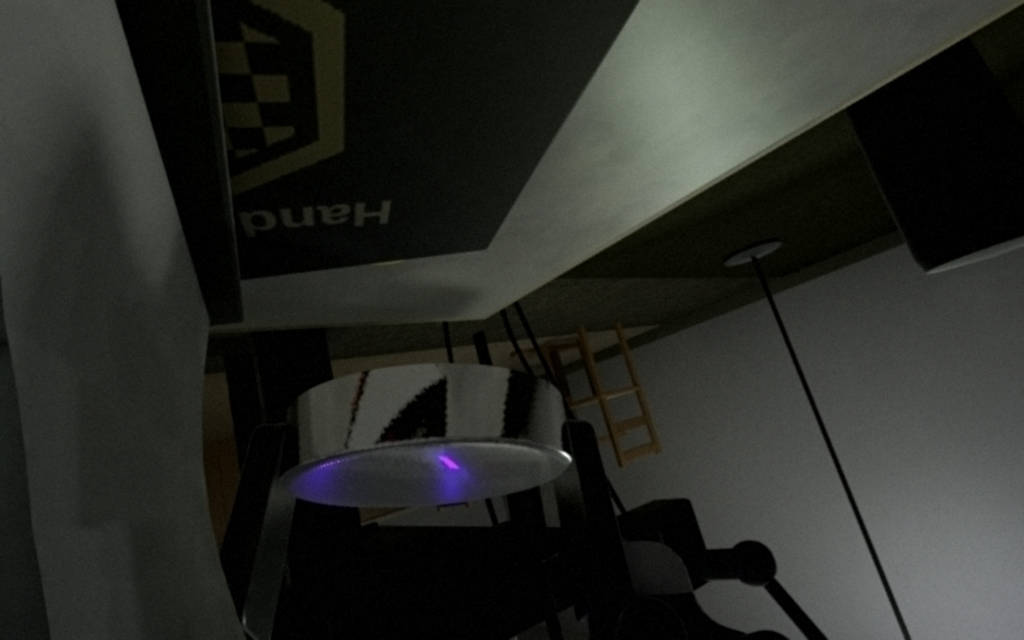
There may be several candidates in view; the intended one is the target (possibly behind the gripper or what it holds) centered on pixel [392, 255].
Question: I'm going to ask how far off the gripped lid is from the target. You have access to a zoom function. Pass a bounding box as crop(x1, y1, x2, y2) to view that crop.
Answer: crop(230, 130, 690, 590)
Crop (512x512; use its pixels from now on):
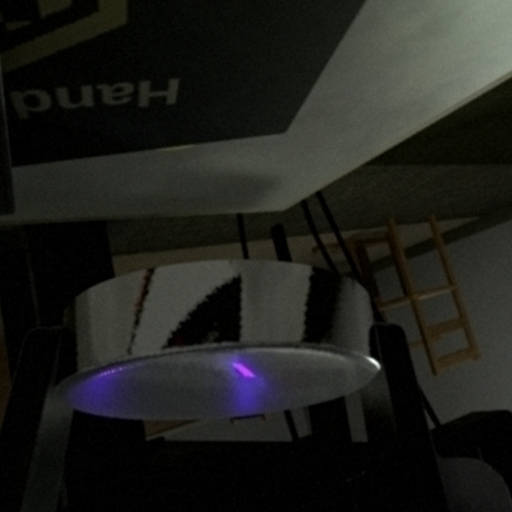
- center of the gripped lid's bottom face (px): (223, 320)
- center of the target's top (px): (181, 139)
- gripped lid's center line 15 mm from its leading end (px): (225, 392)
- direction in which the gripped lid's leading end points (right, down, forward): [-0.10, -0.87, 0.47]
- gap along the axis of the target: 42.8 mm
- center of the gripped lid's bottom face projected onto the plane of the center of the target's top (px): (182, 138)
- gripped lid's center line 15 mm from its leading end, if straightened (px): (239, 391)
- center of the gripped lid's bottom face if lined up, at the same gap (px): (222, 321)

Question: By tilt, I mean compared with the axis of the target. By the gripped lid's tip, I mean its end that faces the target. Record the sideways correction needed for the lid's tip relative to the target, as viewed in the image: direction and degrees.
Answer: Left, 11°

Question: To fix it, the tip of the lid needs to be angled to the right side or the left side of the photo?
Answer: It needs to be angled to the left side.

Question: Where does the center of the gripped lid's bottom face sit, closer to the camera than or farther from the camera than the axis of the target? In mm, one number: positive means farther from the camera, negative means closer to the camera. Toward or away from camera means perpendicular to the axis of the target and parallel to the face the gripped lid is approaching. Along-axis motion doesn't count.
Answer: -0.4

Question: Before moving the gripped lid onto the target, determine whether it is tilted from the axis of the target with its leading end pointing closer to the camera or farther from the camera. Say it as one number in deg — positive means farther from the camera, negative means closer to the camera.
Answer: 14

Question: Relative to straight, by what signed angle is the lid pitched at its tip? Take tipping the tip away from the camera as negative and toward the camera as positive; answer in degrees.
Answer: -14°
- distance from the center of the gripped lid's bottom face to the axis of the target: 0.5 mm
